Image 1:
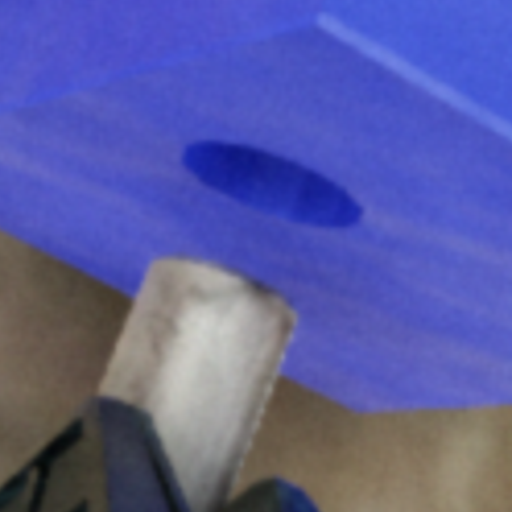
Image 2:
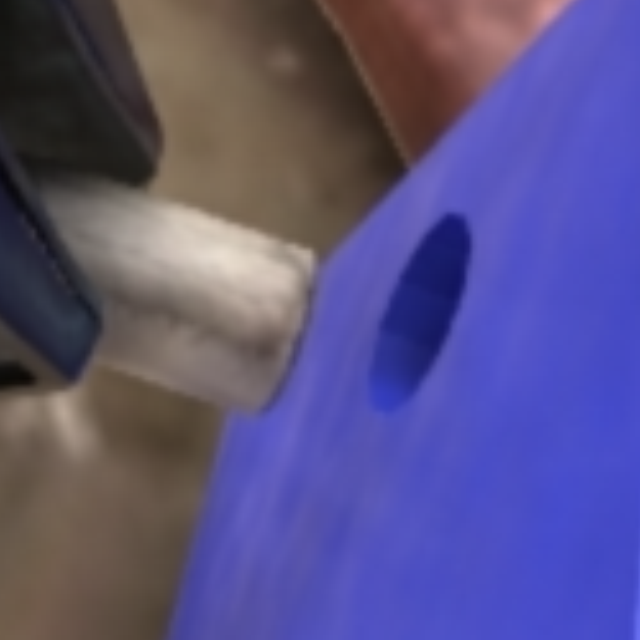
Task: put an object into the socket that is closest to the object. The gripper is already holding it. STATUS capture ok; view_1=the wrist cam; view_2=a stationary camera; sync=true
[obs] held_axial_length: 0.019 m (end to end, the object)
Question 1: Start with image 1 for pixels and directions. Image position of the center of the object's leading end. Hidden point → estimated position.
[228, 282]
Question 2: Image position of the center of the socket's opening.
[271, 185]
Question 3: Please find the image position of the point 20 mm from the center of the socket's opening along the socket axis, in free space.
[158, 490]
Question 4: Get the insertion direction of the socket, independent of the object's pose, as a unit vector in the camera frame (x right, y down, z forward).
[0.32, -0.88, 0.35]
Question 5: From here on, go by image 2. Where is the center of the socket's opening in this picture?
[417, 312]
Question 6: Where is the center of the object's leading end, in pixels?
[290, 336]
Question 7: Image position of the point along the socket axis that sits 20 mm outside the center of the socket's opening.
[76, 174]
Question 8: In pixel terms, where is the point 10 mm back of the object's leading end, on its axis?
[121, 276]
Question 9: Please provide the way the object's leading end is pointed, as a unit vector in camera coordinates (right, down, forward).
[0.94, 0.34, 0.05]
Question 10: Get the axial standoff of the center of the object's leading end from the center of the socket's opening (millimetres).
5 mm
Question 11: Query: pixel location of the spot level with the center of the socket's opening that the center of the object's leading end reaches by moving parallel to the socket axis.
[377, 371]
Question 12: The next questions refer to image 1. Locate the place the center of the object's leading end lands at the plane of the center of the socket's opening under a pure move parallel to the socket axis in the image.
[256, 205]
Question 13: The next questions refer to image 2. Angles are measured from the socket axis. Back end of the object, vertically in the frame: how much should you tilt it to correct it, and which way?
2°, up
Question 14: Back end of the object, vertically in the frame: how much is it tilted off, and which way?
2°, down
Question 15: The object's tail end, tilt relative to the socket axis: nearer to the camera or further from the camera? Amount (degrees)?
further, 3°
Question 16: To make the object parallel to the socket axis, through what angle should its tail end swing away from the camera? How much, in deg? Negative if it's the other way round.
-3
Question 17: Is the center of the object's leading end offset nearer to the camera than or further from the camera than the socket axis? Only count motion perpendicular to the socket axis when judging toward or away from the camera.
further
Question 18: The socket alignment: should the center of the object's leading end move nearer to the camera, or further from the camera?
nearer
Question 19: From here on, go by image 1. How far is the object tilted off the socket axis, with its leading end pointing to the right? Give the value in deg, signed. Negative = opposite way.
1
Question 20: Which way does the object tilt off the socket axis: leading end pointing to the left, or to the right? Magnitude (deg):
right, 1°
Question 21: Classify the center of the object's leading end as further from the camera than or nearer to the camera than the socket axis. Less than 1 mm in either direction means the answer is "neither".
further
